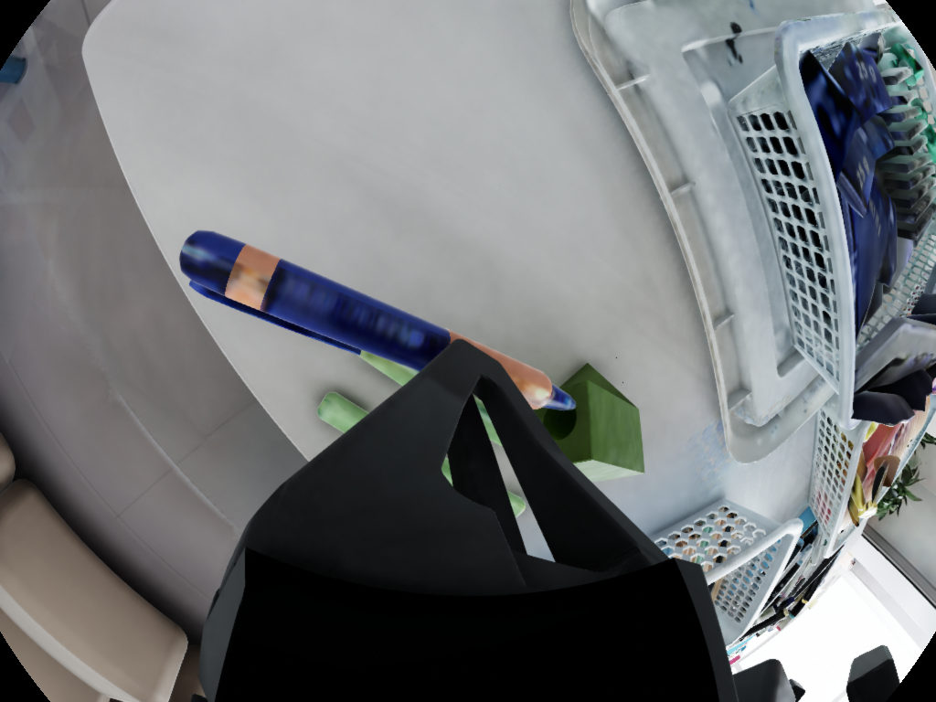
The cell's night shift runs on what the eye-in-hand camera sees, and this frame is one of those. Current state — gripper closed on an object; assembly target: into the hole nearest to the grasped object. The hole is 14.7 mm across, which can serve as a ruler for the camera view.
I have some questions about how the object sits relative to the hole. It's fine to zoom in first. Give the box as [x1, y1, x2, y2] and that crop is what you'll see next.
[500, 340, 640, 480]
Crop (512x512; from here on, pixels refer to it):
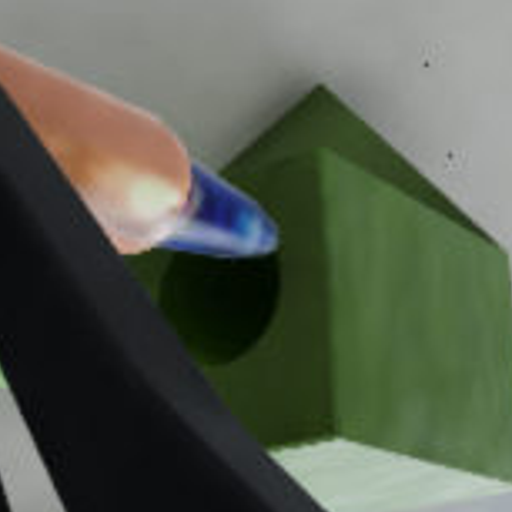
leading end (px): [266, 238]
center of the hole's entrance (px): [217, 292]
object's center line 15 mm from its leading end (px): [154, 196]
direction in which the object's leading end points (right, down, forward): [0.81, 0.33, 0.48]
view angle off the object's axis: 44°
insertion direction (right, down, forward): [0.75, 0.35, 0.56]
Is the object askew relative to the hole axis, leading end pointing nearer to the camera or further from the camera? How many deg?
nearer, 6°
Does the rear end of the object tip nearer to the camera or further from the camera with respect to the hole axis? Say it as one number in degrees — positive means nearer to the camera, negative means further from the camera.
-6
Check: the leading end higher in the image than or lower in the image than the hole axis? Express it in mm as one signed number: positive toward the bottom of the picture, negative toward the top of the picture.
-6.5
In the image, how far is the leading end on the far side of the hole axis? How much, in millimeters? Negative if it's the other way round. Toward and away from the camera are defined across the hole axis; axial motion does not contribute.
-5.1
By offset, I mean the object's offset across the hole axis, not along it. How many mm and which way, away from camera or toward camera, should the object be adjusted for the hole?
5.1 mm away from the camera.
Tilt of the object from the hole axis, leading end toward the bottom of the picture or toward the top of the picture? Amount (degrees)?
up, 2°
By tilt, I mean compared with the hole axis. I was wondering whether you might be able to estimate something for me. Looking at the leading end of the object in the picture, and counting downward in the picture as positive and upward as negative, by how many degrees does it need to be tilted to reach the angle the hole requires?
+2°
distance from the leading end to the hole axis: 8.3 mm
